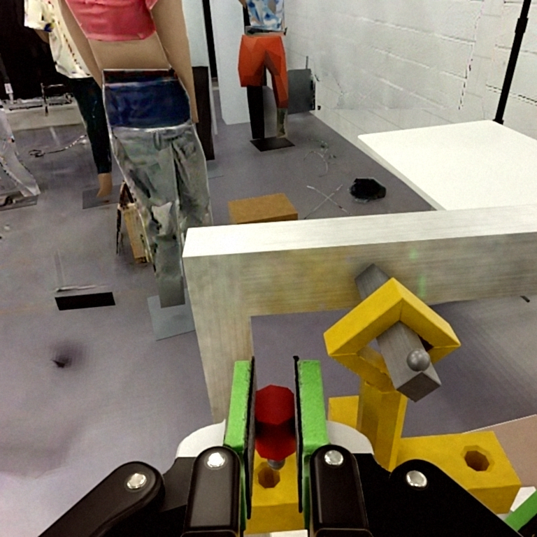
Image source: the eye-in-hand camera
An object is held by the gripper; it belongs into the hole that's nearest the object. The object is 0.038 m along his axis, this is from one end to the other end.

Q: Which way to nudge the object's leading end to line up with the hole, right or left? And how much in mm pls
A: 3.4 mm left

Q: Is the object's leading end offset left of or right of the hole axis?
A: right

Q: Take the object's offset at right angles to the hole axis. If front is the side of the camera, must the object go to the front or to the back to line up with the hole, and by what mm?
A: To the back, 2.3 mm.

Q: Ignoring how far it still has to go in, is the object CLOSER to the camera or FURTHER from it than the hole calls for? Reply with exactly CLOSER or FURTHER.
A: CLOSER

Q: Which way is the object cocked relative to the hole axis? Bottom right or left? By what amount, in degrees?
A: 0.9 degrees left

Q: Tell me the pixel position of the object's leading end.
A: [276, 466]

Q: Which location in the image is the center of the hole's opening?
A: [268, 475]

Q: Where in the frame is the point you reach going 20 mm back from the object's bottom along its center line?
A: [275, 435]

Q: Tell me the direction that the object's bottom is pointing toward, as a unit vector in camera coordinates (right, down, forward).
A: [0.04, 0.82, 0.58]

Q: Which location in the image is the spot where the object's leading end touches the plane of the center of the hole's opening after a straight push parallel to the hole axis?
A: [277, 479]

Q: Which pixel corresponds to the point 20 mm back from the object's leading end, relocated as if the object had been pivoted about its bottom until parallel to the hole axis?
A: [274, 434]

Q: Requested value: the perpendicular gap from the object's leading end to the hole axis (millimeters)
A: 4.1
